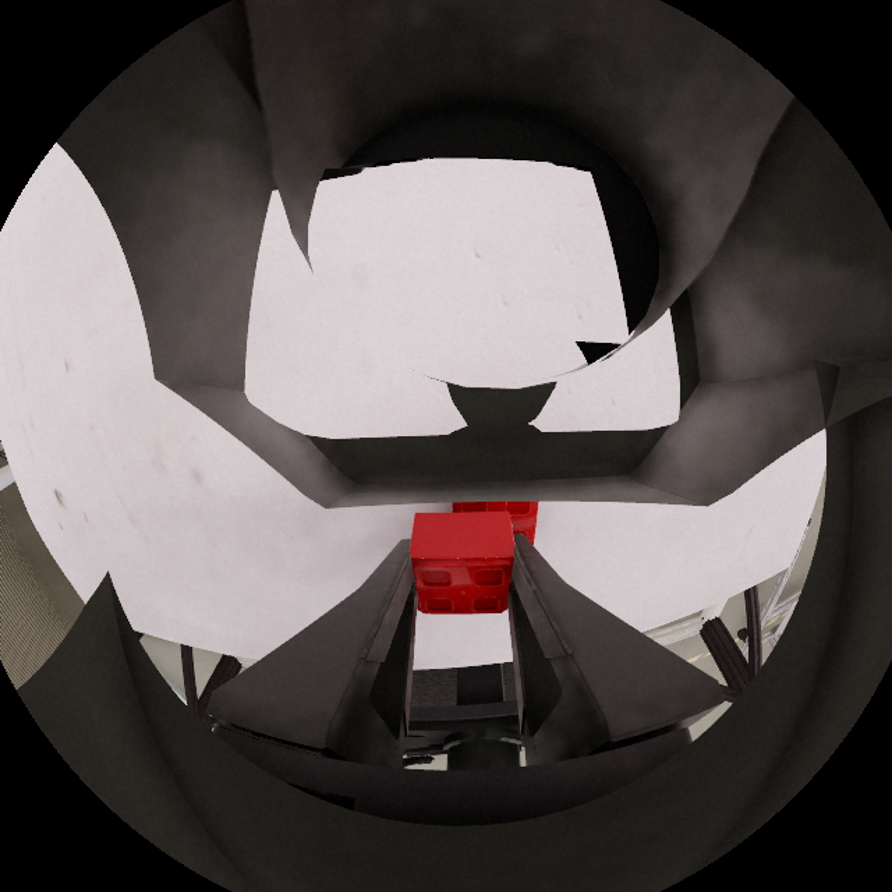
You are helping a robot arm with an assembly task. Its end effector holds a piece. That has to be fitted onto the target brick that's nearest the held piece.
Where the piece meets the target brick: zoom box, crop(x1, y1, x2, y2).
crop(290, 410, 550, 670)
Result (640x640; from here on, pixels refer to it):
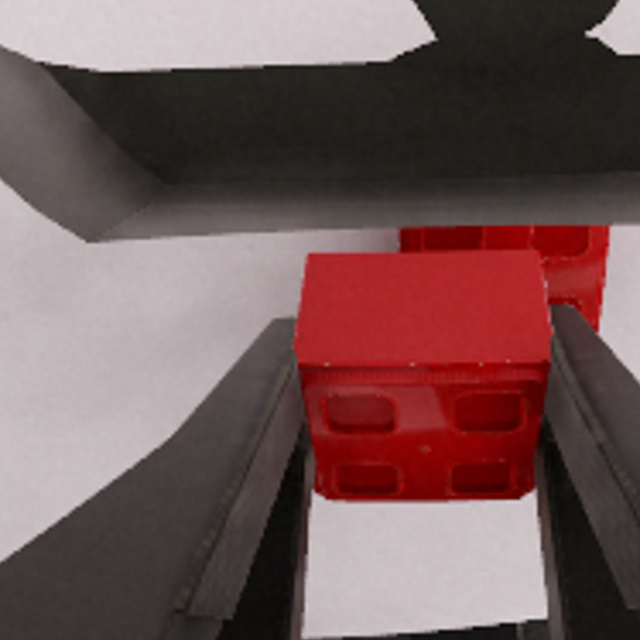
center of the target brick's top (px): [505, 280]
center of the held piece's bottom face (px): [423, 328]
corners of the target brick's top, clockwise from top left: [405, 198], [609, 192], [592, 350], [410, 356]
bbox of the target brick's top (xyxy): [405, 192, 609, 356]
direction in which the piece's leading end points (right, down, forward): [0.03, -0.53, 0.84]
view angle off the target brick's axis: 36°
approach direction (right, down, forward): [0.04, -0.37, 0.93]
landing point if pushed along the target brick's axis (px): [423, 306]

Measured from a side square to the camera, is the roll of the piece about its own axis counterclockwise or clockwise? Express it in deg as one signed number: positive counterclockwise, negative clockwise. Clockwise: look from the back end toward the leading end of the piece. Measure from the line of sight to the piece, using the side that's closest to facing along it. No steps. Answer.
0

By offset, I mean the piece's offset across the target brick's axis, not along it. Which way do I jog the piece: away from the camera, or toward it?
toward

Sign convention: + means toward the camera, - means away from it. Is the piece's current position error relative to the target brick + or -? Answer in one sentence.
The error is -.

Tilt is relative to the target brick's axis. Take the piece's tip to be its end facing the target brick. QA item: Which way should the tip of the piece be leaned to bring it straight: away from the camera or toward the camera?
The tip should be leaned 10° away from the camera.

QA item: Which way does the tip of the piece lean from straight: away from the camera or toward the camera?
The tip leans 10° toward the camera.

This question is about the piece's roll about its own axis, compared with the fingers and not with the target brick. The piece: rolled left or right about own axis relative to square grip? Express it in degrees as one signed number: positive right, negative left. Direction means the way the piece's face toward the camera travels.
0
